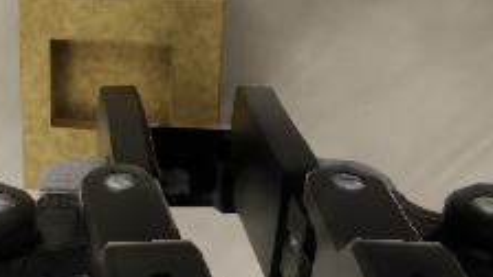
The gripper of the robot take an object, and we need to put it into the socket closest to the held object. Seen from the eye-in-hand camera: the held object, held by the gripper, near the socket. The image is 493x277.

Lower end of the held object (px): [175, 165]
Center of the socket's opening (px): [109, 86]
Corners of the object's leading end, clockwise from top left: [120, 123], [233, 124], [229, 206], [118, 205]
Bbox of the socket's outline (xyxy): [49, 38, 172, 133]
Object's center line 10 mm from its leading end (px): [184, 174]
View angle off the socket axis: 18°
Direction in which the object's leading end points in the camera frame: [-0.02, -0.12, 0.99]
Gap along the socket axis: 14.0 mm
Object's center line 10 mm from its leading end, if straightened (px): [172, 184]
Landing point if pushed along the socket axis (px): [178, 141]
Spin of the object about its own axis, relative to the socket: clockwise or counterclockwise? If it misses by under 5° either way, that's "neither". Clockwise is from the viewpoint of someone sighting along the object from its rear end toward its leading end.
neither
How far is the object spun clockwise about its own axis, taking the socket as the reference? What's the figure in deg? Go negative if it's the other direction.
1
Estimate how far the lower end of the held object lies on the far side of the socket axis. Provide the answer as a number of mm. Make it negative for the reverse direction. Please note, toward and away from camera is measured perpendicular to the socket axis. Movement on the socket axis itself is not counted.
8.4
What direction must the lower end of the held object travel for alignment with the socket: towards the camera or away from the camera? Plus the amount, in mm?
8.4 mm towards
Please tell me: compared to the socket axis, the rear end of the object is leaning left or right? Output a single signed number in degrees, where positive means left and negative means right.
-9
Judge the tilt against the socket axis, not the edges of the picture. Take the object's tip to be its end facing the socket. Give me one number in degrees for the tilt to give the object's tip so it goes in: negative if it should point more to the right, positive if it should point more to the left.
-9°
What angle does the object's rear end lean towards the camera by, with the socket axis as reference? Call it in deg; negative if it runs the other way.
14
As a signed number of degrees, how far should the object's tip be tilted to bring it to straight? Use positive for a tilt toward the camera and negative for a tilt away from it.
+14°
